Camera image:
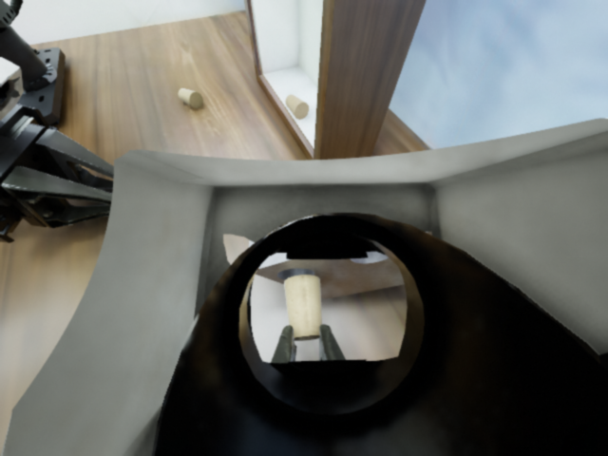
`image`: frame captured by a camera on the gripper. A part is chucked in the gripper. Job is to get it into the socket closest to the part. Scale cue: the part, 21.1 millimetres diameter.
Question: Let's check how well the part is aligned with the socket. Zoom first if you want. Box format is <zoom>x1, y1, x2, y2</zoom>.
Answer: <zoom>220, 230, 350, 360</zoom>
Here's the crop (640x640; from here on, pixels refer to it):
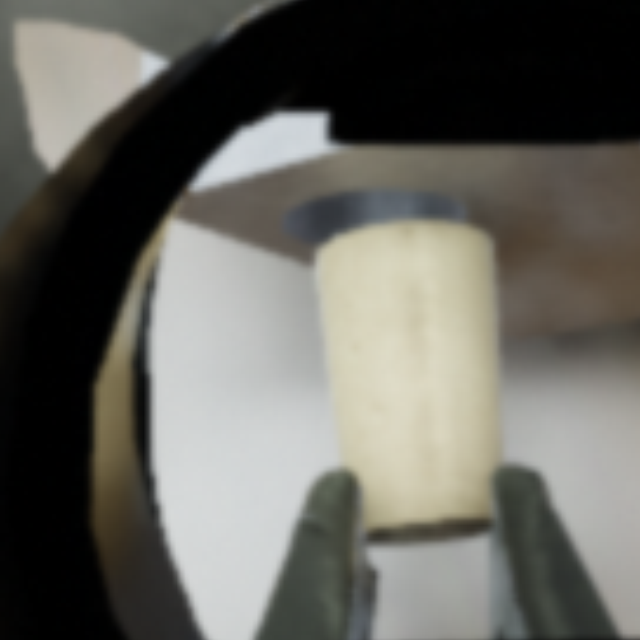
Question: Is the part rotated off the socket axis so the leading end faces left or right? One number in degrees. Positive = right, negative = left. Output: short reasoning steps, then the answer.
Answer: Leading end at (404, 252)
30 mm back along its center line: (427, 530)
If it were straight, that would be at (421, 532)
The difference has a component of 5.6 px right
At about 9.61 px/mm, that's 5.6 / 9.61 = 0.6 mm
Its rear end leans asin(0.6 / 30) = 1° that way, so its leading end points left
So: -1
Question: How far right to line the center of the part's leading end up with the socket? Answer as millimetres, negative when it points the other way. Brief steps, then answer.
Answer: Leading end at (404, 252), socket at (374, 220)
Gap along the axis ≈ 3.5 mm
Pushed straight in, it lands at (402, 223)
Its miss has a component of 28.4 px right
Scale that way ≈ 8.43 px/mm
Offset = 28.4 / 8.43 = 3.4 mm
So: -3.4
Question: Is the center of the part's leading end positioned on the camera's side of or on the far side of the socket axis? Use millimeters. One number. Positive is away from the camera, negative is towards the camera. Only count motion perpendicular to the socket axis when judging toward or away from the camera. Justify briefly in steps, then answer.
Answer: Leading end at (404, 252), socket at (374, 220)
Gap along the axis ≈ 3.5 mm
Pushed straight in, it lands at (402, 223)
Its miss has a component of 4.8 px away from the camera
Scale that way ≈ 2.59 px/mm
Offset = 4.8 / 2.59 = 1.9 mm
So: 1.9
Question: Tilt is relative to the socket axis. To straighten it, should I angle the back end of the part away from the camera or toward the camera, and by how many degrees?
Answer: Away from the camera, 4 degrees
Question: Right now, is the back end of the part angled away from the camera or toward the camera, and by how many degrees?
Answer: Toward the camera, 4 degrees
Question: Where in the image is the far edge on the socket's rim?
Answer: (376, 247)
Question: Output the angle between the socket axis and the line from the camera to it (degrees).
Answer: 72
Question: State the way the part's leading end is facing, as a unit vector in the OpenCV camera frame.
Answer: [-0.08, -0.84, 0.54]
